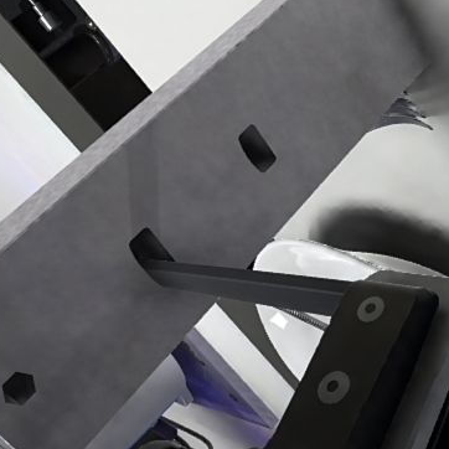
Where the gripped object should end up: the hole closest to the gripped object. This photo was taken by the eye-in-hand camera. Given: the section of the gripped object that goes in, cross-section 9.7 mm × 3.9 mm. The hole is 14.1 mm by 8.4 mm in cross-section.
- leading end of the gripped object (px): [152, 273]
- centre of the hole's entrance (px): [151, 255]
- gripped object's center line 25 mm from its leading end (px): [216, 282]
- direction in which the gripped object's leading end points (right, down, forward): [-0.74, 0.00, 0.68]
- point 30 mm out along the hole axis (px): [209, 262]
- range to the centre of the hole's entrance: 19.3 cm
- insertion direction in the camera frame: [-0.60, 0.04, 0.80]
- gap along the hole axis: 2.3 mm
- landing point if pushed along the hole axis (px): [148, 272]
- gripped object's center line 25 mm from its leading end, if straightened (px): [201, 281]
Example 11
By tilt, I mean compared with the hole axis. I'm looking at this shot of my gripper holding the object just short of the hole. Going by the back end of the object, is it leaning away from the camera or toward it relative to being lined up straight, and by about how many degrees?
Away from the camera, 11°
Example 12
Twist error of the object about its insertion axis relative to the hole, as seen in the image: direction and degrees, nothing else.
counterclockwise 9°
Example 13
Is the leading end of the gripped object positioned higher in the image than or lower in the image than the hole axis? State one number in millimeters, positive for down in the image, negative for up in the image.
+4.5
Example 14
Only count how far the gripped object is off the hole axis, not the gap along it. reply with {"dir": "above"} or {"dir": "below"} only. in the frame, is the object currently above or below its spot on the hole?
{"dir": "below"}
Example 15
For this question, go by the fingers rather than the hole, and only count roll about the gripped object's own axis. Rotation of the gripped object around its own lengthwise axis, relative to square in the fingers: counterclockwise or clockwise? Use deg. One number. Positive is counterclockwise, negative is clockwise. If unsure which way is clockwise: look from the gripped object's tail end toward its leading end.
+1
